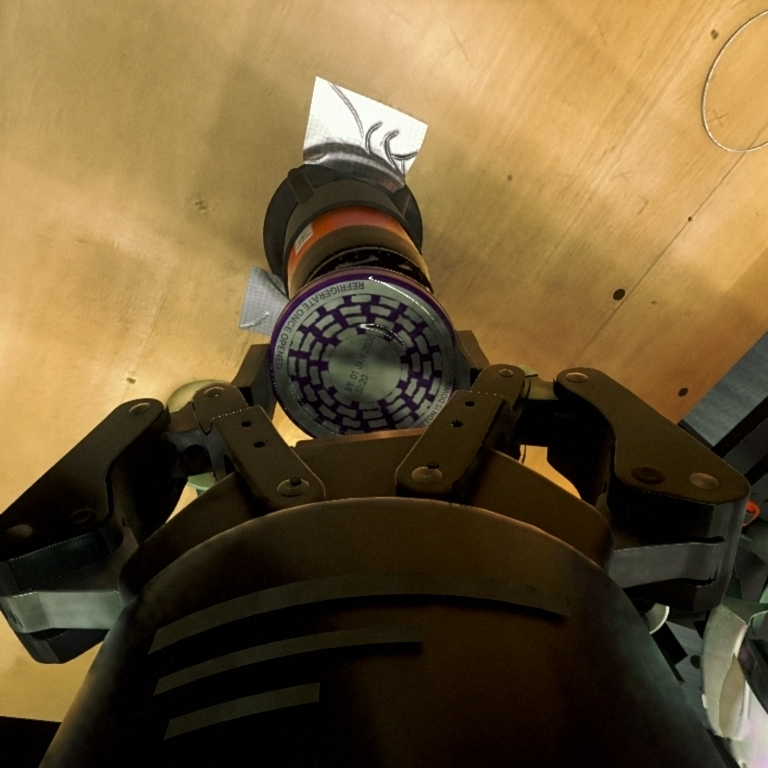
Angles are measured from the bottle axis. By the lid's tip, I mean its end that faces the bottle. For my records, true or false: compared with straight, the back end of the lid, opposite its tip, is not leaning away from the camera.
True
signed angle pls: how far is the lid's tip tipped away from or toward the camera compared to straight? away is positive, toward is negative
+10°
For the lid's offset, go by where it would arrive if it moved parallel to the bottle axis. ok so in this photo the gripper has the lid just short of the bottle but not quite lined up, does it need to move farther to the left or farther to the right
farther to the right
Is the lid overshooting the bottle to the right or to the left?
left
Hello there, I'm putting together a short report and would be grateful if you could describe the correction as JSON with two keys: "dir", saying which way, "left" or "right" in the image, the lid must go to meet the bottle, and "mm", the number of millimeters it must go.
{"dir": "right", "mm": 6.5}
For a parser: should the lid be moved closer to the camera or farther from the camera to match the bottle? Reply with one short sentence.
It should be moved farther from the camera.
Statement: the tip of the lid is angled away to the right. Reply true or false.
true
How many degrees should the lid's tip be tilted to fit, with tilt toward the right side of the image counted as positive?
-4°
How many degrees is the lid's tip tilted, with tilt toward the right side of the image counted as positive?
4°
